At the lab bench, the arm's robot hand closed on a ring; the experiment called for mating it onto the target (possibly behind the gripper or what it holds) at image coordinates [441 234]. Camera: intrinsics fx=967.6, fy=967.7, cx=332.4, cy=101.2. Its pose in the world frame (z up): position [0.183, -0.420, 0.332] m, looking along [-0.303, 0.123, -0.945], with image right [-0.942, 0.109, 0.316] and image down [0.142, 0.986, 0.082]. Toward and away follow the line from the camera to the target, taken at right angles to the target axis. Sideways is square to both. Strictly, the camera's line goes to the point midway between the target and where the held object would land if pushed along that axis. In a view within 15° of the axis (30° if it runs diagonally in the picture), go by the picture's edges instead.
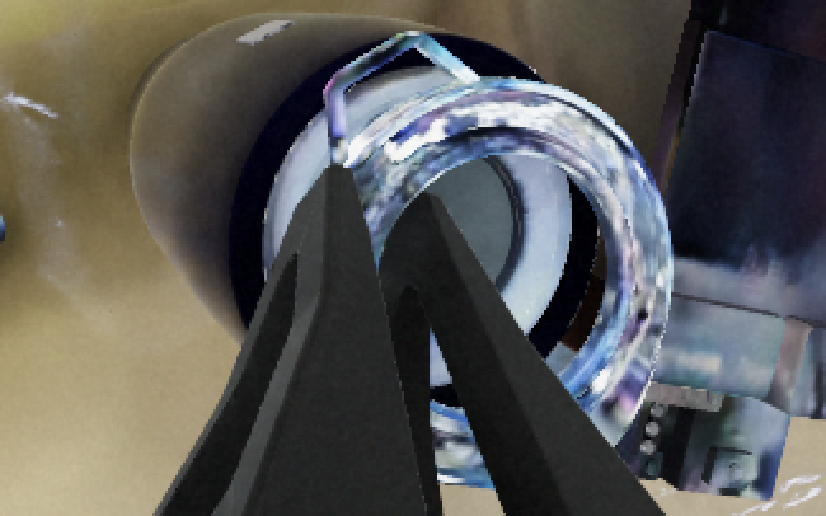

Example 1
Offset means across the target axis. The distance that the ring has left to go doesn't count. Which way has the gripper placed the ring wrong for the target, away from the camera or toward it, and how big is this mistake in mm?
Away from the camera, 5.2 mm.

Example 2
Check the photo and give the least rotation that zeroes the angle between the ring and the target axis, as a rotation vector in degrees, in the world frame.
[1, -1, 0]

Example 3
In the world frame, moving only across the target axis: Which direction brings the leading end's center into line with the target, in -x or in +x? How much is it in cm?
+x, 0.27 cm

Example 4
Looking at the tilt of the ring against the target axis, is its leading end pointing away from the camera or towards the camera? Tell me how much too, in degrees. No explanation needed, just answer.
0°

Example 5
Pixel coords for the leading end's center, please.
x=477, y=270

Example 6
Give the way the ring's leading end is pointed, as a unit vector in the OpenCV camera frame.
[-0.30, -0.10, 0.95]

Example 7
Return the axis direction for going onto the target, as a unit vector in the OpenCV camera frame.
[-0.32, -0.08, 0.95]

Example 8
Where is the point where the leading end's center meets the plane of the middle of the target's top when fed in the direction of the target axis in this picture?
x=457, y=259

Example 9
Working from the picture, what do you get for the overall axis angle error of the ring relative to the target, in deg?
1°
